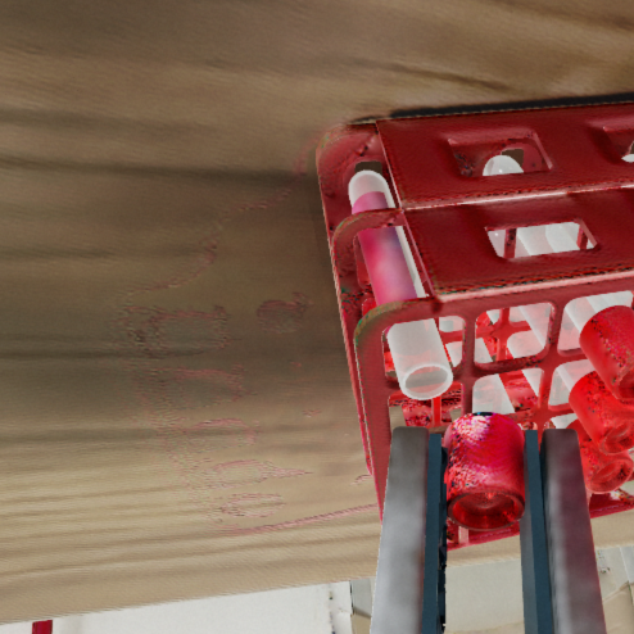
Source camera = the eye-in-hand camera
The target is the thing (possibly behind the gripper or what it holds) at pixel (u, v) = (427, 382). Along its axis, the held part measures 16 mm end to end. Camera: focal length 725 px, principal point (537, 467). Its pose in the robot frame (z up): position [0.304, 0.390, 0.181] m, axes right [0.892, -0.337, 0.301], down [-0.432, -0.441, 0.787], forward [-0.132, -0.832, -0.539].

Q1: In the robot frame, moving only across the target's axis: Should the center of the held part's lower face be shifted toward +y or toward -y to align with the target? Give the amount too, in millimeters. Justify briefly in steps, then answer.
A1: Move to the right ≈ -7.4 mm, along [0.97, -0.26, 0.00]
Move further from the camera ≈ 8.6 mm, along [-0.26, -0.97, 0.00]
y: -7.4 × -0.26 + 8.6 × -0.97 = -6.4 mm
=> -y, 6.4 mm
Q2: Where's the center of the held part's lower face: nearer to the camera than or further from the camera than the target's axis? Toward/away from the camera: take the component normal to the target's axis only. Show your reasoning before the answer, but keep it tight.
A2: Leading end at (484, 436), target at (427, 382)
Gap along the axis ≈ 24.3 mm
Pushed straight on, it lands at (452, 344)
Its miss has a component of 28.9 px nearer to the camera
Scale that way ≈ 3.35 px/mm
Offset = 28.9 / 3.35 = 8.6 mm
=> nearer
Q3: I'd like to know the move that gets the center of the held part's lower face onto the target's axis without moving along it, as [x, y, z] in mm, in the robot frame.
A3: [-9.3, -6.4, 0.0]
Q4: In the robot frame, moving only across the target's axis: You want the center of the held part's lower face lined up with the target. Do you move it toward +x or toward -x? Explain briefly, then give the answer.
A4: Move to the right ≈ -7.4 mm, along [0.97, -0.26, 0.00]
Move further from the camera ≈ 8.6 mm, along [-0.26, -0.97, 0.00]
x: -7.4 × 0.97 + 8.6 × -0.26 = -9.4 mm
=> -x
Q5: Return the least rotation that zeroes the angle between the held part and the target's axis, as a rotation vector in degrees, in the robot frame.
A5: [7, 12, 0]
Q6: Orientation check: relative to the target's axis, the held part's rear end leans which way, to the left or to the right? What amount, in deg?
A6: left, 14 degrees
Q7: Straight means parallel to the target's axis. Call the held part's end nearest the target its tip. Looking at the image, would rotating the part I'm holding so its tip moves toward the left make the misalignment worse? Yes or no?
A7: No
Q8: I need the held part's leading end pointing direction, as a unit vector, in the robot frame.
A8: [0.21, -0.13, -0.97]
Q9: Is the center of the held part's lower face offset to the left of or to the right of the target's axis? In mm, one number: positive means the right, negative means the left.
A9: 7.4
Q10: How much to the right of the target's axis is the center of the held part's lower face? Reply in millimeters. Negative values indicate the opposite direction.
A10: 7.4
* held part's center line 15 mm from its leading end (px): (485, 504)
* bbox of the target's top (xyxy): [400, 363, 453, 400]
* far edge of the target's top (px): (433, 399)
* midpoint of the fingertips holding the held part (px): (484, 463)
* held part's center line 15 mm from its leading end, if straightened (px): (507, 503)
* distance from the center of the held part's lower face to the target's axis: 11.3 mm
